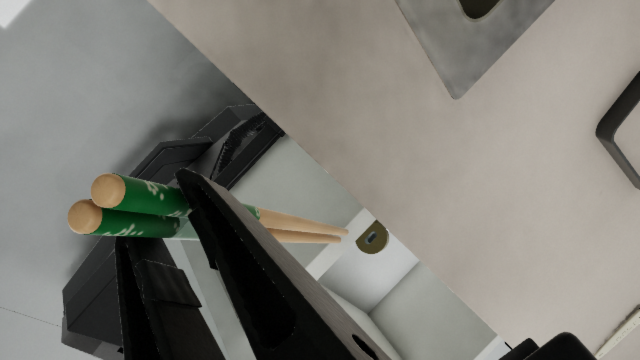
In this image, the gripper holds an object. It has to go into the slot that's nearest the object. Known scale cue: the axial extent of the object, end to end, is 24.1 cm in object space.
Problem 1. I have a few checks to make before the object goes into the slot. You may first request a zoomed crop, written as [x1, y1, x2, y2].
[310, 180, 410, 280]
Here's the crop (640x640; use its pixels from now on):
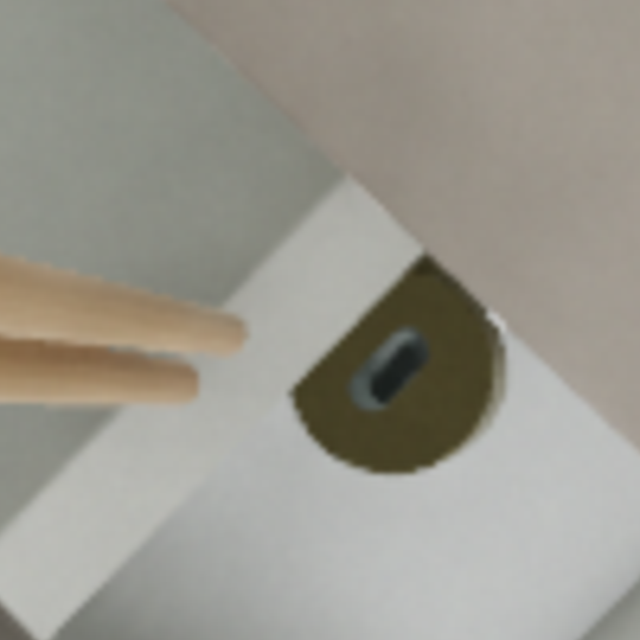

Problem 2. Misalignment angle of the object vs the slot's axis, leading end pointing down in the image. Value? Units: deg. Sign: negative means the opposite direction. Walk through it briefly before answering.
Leading end at [204, 359]
50 mm back along its center line: [93, 344]
If it were straight, that would be at [122, 358]
The difference has a component of 14.5 px up in the image
At about 11.04 px/mm, that's 14.5 / 11.04 = 1.3 mm
Its tail end leans asin(1.3 / 50) = 1° that way, so its leading end points down in the image
Answer: 1

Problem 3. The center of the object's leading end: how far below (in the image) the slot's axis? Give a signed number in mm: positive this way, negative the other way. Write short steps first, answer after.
Leading end at [204, 359], slot at [389, 370]
Gap along the axis ≈ 129.7 mm
Pushed straight in, it lands at [333, 359]
Its miss has a component of 10.5 px up in the image
Scale that way ≈ 6.75 px/mm
Offset = 10.5 / 6.75 = 1.6 mm
Answer: -1.6

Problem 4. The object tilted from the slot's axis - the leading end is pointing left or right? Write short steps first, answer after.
Leading end at [204, 359]
50 mm back along its center line: [93, 344]
If it were straight, that would be at [122, 358]
The difference has a component of 29.3 px left
At about 10.79 px/mm, that's 29.3 / 10.79 = 2.7 mm
Its tail end leans asin(2.7 / 50) = 3° that way, so its leading end points right
Answer: right

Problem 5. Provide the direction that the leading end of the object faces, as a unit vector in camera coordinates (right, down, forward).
[0.25, 0.14, 0.96]
